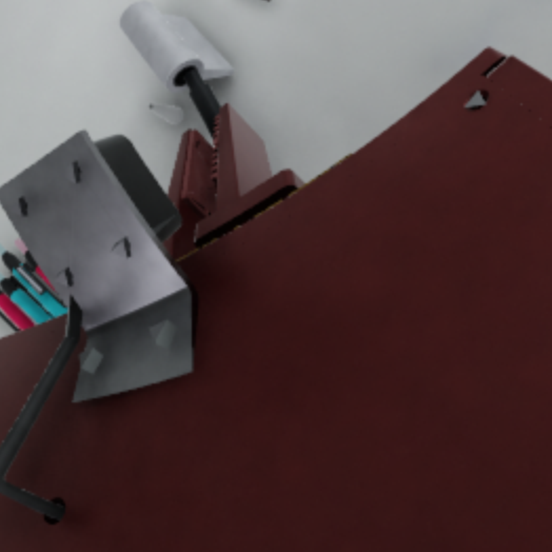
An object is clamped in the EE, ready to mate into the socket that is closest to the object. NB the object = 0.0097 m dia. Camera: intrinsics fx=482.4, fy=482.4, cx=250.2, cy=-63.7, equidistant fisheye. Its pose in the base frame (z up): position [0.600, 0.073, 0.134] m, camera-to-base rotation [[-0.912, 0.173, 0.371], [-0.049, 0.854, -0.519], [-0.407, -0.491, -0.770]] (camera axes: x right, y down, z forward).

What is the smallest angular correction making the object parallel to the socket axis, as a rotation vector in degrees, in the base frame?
[-2, -2, 10]
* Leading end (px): (191, 75)
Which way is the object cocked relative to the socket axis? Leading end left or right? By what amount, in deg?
10 degrees right
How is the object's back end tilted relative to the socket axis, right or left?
Left
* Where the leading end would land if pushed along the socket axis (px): (189, 73)
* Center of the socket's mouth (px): (185, 76)
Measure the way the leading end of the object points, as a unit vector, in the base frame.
[0.58, -0.81, -0.05]
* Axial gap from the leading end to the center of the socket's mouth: 1.3 mm
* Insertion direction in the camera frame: [-0.62, -0.48, 0.63]
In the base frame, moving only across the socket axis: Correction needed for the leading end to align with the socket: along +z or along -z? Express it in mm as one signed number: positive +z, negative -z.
0.8
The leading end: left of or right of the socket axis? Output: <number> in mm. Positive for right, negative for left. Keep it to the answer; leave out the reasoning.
2.2
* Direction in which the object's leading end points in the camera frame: [-0.47, -0.57, 0.67]
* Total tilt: 10 degrees
